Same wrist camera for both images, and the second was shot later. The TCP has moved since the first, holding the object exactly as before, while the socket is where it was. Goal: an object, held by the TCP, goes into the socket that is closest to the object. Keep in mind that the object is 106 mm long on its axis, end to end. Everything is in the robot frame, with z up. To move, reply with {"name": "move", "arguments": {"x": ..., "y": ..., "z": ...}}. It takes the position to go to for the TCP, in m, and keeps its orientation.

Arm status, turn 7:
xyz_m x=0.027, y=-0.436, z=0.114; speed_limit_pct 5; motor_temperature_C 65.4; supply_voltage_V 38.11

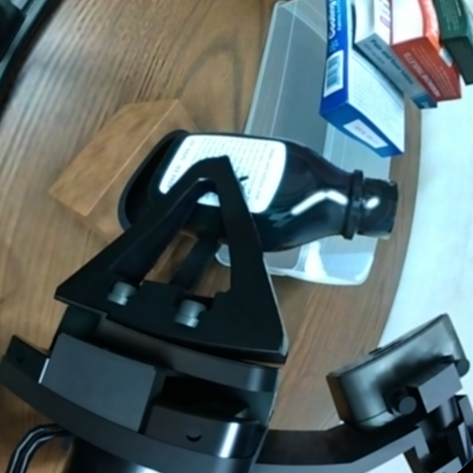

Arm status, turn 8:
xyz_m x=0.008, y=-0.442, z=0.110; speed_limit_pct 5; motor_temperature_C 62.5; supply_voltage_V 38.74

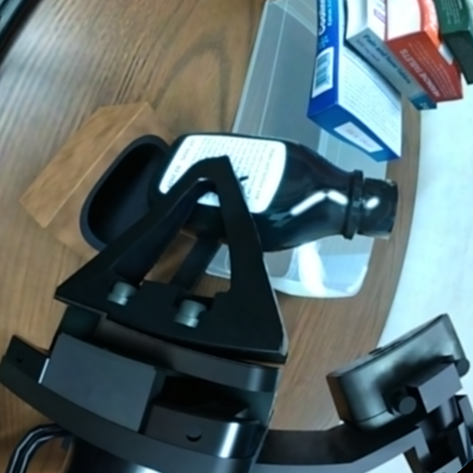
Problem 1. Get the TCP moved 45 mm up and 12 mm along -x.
{"name": "move", "arguments": {"x": -0.004, "y": -0.442, "z": 0.155}}
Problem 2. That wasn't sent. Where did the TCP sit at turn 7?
x=0.027, y=-0.436, z=0.114
